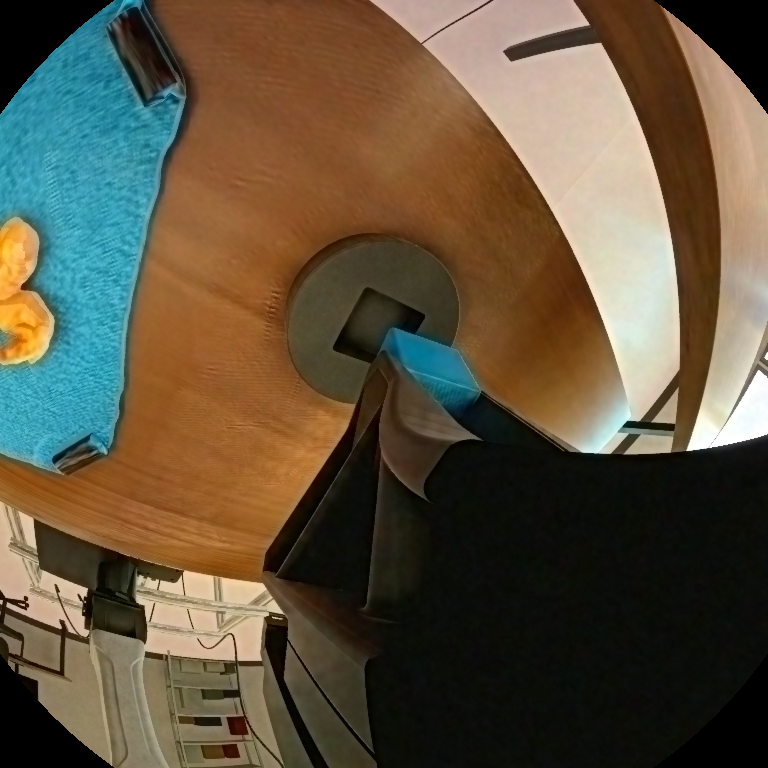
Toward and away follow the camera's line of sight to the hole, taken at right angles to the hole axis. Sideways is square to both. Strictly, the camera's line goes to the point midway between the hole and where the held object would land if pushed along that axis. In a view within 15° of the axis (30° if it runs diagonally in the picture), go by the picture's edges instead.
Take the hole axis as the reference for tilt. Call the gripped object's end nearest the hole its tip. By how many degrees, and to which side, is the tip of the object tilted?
10° to the right
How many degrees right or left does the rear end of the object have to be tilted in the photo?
10° right.
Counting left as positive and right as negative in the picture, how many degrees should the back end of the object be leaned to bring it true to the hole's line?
-10°
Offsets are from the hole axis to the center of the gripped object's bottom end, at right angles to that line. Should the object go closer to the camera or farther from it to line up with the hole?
Closer
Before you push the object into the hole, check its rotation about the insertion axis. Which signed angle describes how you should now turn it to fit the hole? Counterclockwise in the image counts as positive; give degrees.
-8°
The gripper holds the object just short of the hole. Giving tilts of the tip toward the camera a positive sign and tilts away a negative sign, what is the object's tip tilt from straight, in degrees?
-8°
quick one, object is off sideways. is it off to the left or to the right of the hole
to the right
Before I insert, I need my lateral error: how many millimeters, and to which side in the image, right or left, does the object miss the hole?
1 mm, right
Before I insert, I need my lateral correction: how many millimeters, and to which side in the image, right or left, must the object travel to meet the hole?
1 mm, left
